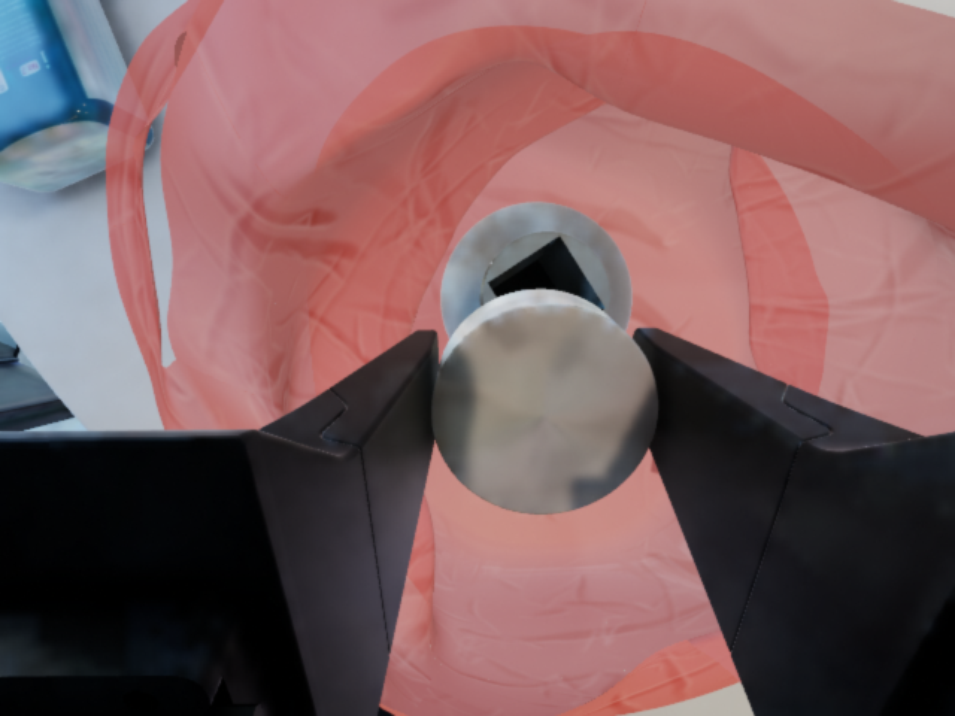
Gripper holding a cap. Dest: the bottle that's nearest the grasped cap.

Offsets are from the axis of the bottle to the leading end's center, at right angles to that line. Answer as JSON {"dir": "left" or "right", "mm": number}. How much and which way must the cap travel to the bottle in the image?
{"dir": "right", "mm": 5}
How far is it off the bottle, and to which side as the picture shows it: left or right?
5 mm to the left
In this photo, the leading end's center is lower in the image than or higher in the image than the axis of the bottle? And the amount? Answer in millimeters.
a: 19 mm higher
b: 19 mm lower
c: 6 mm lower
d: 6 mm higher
b
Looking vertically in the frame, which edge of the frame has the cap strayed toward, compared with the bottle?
The bottom edge
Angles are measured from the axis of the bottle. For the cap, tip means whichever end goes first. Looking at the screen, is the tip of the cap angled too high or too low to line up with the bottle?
Too high
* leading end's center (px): [536, 388]
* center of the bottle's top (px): [546, 295]
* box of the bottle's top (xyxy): [483, 231, 609, 358]
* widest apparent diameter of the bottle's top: 128 px
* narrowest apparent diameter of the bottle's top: 125 px
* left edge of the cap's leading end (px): [436, 388]
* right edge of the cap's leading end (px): [636, 387]
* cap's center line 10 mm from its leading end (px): [542, 406]
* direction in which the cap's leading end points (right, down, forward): [0.00, -0.28, 0.96]
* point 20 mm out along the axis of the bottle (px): [557, 291]
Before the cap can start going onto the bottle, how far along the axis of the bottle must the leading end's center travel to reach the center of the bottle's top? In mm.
Can't tell exactly from nearly end-on: roughly 17 to 31 mm. A look from the side would help.
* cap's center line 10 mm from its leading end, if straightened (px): [541, 395]
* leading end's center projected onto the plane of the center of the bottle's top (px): [526, 373]
